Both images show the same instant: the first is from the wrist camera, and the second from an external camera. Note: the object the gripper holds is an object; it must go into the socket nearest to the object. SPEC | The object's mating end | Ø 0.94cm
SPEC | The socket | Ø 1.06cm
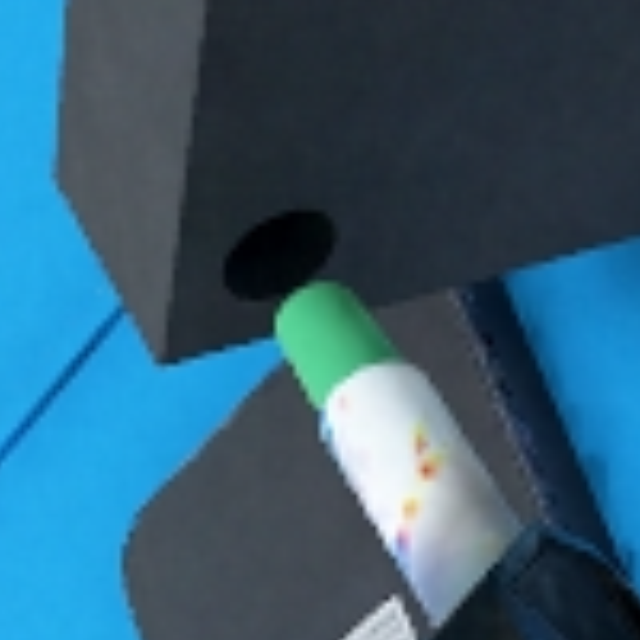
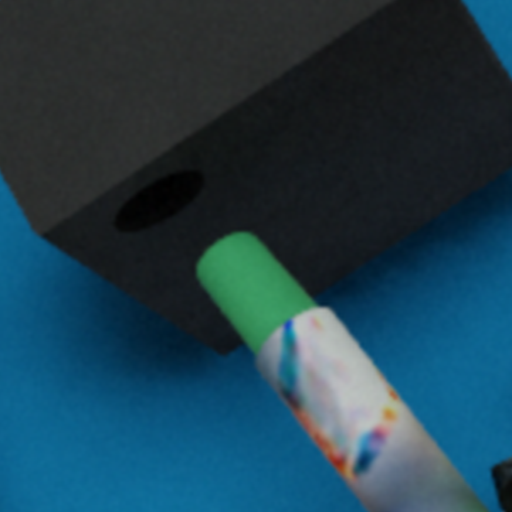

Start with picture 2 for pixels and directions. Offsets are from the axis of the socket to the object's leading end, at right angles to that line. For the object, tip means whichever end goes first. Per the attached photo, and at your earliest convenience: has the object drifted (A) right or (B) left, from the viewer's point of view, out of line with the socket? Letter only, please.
A
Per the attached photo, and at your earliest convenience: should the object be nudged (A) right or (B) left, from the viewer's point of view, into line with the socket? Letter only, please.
B
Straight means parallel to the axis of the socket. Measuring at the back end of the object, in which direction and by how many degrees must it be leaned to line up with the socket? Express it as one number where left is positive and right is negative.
+6°
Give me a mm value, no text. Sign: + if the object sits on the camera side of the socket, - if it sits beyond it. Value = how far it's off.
2
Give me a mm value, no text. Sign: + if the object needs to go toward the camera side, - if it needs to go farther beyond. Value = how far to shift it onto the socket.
-2
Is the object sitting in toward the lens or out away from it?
in
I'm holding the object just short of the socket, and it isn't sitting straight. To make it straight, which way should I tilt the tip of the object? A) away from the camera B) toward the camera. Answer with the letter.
B
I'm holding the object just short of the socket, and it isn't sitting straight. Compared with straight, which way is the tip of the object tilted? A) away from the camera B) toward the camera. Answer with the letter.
A
